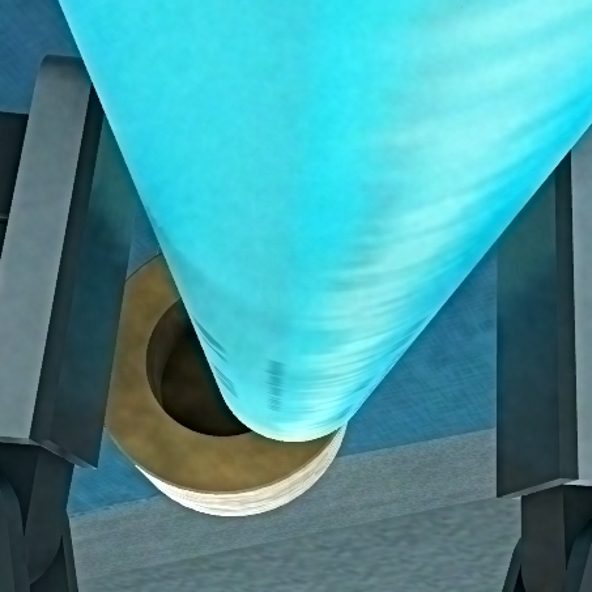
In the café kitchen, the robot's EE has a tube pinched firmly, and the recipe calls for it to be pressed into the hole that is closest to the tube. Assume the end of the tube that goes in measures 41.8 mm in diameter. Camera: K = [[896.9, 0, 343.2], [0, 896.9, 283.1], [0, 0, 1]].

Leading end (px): [294, 364]
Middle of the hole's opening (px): [225, 357]
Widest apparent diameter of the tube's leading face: 155 px
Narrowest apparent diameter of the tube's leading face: 152 px
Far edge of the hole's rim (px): [217, 284]
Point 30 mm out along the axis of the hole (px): [217, 324]
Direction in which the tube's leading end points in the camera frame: [-0.08, 0.25, 0.97]
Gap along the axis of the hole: 11.3 mm
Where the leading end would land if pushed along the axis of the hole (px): [294, 374]
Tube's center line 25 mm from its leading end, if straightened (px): [294, 336]
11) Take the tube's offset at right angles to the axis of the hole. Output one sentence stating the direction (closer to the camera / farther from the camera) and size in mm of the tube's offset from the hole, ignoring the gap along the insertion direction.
The tube is 7.7 mm closer to the camera.
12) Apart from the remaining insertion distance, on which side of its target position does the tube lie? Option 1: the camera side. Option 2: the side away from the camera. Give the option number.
1
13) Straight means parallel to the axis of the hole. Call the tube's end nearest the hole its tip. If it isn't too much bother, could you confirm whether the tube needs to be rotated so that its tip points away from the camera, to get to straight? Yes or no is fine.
No
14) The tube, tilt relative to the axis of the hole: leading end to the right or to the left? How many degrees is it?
Left, 0.5°
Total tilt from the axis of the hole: 6.3°
